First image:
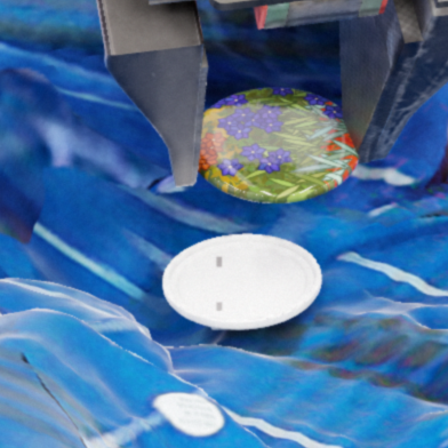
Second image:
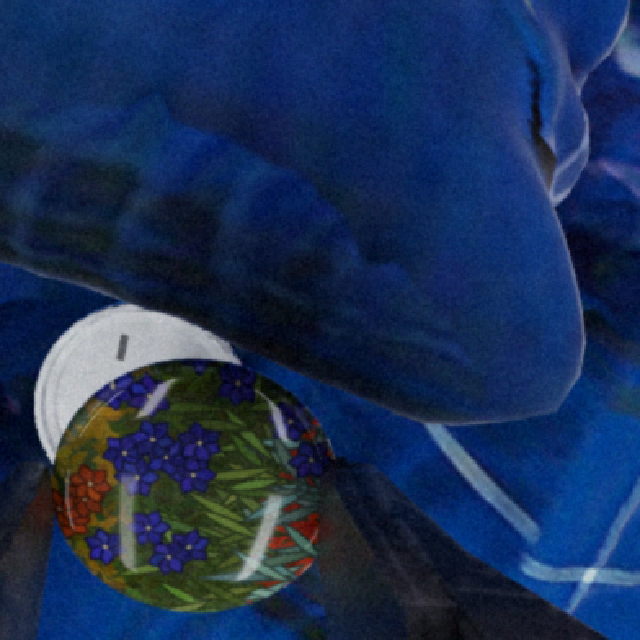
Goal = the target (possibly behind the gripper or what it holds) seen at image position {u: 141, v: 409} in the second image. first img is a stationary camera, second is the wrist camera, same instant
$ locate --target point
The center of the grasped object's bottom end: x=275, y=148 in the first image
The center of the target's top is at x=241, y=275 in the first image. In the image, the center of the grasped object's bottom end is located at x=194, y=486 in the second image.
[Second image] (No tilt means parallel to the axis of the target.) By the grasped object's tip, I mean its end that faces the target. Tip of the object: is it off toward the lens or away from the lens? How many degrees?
Toward the lens, 10°

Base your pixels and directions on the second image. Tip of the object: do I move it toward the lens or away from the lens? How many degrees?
Away from the lens, 10°

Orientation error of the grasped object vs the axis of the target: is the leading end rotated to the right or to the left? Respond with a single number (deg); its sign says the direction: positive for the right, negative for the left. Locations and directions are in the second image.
-1
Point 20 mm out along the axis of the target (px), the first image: x=238, y=210
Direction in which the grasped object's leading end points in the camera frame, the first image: [0.00, 0.74, 0.67]
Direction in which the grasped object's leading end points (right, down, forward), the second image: [0.04, -0.32, 0.95]
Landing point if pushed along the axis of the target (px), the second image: x=196, y=410
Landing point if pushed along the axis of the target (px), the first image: x=280, y=269

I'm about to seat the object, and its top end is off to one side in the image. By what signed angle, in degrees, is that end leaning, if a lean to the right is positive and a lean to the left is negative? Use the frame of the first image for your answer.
2°

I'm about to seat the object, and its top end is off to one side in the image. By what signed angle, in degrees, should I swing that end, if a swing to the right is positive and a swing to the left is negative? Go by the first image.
-2°
